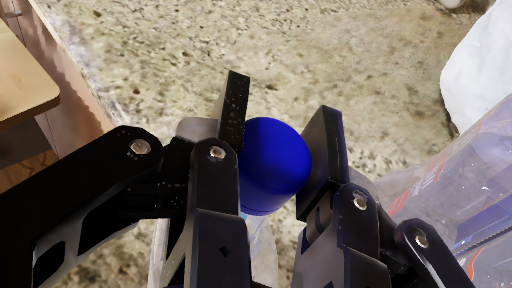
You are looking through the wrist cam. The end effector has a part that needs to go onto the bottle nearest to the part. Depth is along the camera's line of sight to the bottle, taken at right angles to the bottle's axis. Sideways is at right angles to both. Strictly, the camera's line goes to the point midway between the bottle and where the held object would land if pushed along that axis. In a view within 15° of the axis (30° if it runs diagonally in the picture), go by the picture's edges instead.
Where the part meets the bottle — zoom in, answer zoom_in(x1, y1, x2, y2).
zoom_in(200, 148, 340, 288)
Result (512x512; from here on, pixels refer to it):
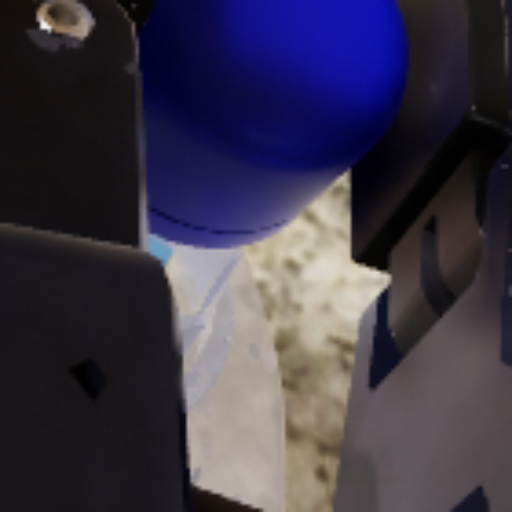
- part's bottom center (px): (191, 111)
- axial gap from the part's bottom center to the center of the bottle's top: 26 mm
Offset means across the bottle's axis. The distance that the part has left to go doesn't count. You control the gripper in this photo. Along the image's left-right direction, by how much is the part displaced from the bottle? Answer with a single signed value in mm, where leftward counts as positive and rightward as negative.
+1 mm
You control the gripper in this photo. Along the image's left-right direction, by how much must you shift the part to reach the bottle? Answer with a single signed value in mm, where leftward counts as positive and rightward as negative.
-1 mm
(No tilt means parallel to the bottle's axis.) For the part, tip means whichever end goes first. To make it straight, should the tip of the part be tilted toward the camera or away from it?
The tip should be tilted 3.9° away from the camera.
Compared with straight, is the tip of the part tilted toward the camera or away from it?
The tip is tilted 3.9° toward the camera.
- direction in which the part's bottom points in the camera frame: [-0.38, 0.53, 0.76]
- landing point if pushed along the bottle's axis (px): (137, 219)
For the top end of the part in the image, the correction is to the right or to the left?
left
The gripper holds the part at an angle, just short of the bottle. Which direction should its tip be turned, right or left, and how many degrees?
Right, 7.5 degrees
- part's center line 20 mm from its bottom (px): (276, 7)
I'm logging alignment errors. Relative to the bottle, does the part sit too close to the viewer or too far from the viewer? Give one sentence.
It sits too far from the viewer.
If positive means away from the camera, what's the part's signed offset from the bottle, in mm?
+2 mm
